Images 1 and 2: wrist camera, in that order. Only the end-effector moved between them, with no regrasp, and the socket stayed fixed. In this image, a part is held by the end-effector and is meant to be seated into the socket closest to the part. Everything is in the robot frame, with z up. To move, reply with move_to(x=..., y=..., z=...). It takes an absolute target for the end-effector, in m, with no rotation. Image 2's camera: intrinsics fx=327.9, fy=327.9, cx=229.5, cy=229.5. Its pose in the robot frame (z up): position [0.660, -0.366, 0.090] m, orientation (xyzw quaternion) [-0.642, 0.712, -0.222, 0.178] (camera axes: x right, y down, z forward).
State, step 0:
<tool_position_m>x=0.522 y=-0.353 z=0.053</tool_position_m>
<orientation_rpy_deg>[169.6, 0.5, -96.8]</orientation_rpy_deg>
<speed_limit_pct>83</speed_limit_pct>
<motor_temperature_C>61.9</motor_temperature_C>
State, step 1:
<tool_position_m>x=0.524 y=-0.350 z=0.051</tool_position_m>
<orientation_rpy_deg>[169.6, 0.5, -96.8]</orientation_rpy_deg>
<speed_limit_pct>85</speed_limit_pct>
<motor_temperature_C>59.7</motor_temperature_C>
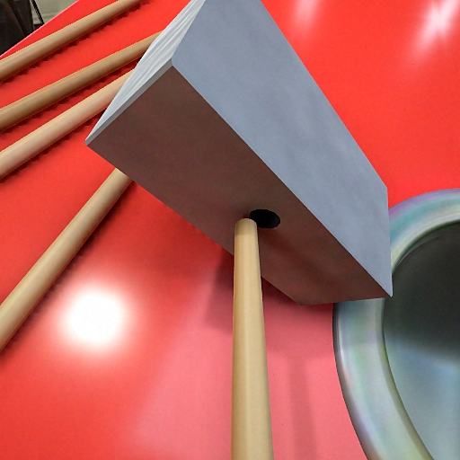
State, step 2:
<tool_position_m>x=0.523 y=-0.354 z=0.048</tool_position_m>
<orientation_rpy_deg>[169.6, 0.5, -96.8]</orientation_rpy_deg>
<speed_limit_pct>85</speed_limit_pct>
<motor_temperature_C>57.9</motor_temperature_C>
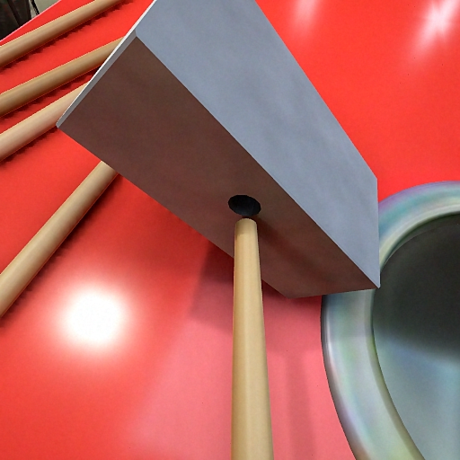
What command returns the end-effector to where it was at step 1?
move_to(x=0.524, y=-0.350, z=0.051)
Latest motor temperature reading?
57.9 C
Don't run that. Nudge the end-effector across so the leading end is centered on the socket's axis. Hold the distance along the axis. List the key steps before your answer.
Now at x=0.523 y=-0.354 z=0.048
Move by x=0.000 y=0.001 z=0.003
x: 0.523 + 0.000 = 0.523
y: -0.354 + 0.001 = -0.353
z: 0.048 + 0.003 = 0.051
Answer: move_to(x=0.523, y=-0.353, z=0.051)
